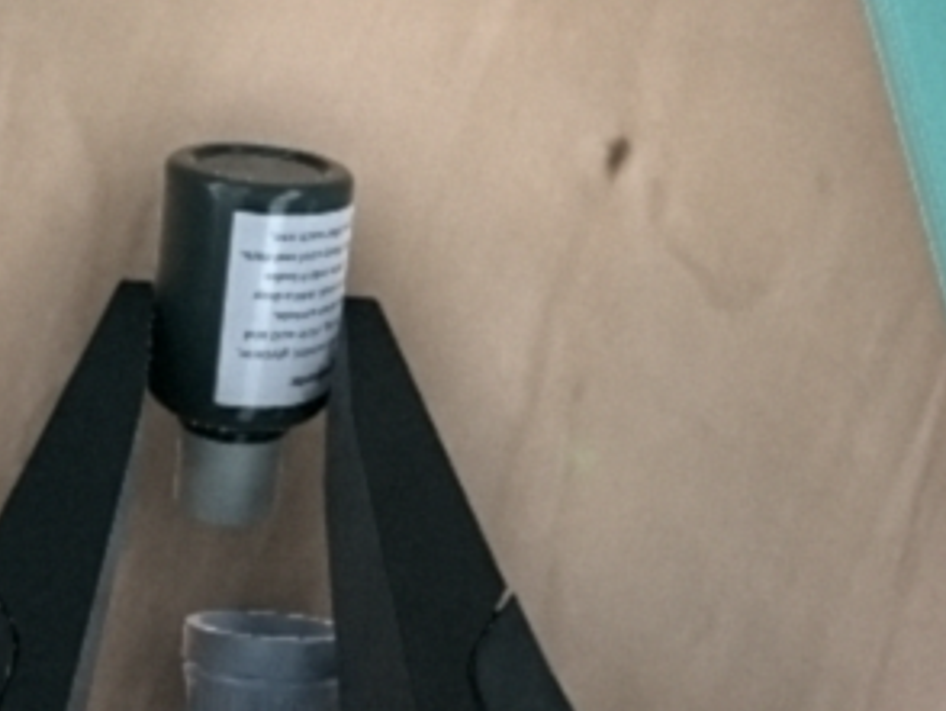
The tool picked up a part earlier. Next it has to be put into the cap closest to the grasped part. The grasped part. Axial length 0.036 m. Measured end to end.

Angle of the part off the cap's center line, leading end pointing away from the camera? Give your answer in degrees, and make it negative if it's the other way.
22

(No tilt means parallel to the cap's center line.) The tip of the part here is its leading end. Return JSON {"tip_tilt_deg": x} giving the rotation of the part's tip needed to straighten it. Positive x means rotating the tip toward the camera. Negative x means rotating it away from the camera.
{"tip_tilt_deg": 22}

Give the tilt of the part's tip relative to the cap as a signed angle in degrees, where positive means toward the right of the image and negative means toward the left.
-2°

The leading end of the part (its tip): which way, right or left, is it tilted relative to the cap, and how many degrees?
Left, 2°
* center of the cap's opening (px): (269, 625)
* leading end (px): (225, 500)
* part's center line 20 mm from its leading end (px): (244, 317)
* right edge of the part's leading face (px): (278, 505)
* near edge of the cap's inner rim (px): (269, 637)
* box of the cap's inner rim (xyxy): [198, 612, 340, 638]
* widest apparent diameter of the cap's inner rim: 142 px
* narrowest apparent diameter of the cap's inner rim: 23 px
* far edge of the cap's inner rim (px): (268, 613)
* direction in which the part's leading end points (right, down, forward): [-0.10, 0.96, 0.24]

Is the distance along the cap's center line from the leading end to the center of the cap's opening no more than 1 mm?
no
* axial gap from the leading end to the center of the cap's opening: 12 mm
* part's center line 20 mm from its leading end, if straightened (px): (241, 305)
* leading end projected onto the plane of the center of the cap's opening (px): (215, 620)
